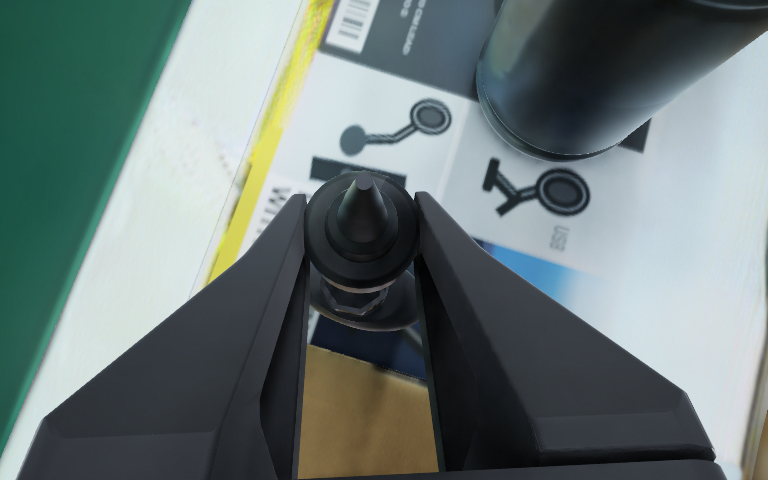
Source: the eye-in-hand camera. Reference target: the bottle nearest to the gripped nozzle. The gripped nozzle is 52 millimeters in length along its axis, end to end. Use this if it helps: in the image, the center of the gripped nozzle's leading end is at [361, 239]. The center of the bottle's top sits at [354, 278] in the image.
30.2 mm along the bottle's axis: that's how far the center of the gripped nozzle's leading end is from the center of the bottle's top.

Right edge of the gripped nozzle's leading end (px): [415, 240]
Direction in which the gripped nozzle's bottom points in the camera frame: [-0.05, 0.16, 0.99]
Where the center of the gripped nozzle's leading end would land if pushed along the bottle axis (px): [362, 257]
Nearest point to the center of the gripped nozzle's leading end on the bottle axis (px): [352, 266]
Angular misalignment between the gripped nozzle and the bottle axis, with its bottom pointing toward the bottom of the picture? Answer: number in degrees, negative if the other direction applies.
-1
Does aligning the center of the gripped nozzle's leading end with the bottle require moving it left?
Yes
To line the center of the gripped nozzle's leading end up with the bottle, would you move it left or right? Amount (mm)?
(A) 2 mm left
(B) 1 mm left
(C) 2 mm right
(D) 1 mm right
A
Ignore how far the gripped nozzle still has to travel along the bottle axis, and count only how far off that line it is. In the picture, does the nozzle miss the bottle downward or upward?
It misses upward in the picture.
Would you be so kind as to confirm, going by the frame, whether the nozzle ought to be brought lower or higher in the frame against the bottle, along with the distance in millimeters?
Lower, 7 mm
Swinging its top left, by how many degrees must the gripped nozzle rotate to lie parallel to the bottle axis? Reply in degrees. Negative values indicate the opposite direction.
+1
